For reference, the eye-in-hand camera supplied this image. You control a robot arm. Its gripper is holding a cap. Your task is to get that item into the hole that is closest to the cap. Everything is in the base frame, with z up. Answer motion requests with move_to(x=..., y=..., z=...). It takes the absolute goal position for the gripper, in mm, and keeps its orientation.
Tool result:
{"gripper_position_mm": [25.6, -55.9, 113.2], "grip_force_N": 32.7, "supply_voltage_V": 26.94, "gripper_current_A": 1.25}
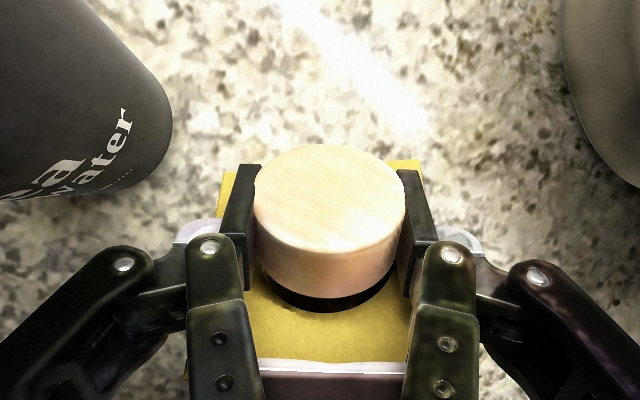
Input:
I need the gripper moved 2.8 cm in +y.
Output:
move_to(x=25.6, y=-27.9, z=113.2)
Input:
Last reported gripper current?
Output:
1.25 A
